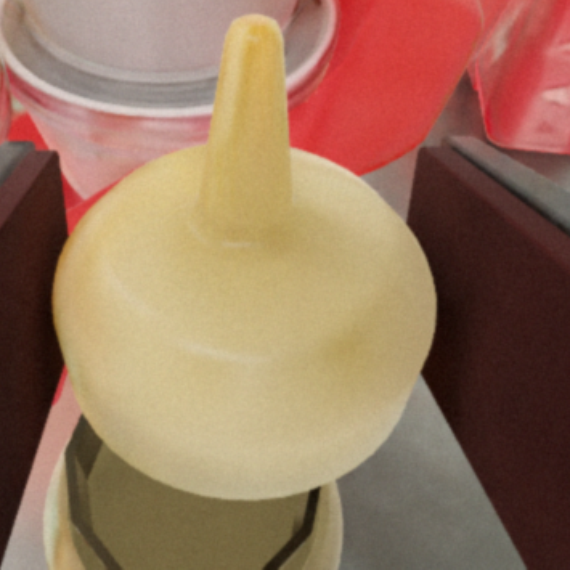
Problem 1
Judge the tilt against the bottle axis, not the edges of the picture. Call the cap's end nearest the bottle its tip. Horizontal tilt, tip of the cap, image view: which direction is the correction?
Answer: Left

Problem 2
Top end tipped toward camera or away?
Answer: away

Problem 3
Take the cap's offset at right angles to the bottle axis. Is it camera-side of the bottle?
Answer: No.

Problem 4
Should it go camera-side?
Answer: Yes.

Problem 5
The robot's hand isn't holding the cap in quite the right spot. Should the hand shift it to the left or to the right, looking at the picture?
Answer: It should shift it to the left.
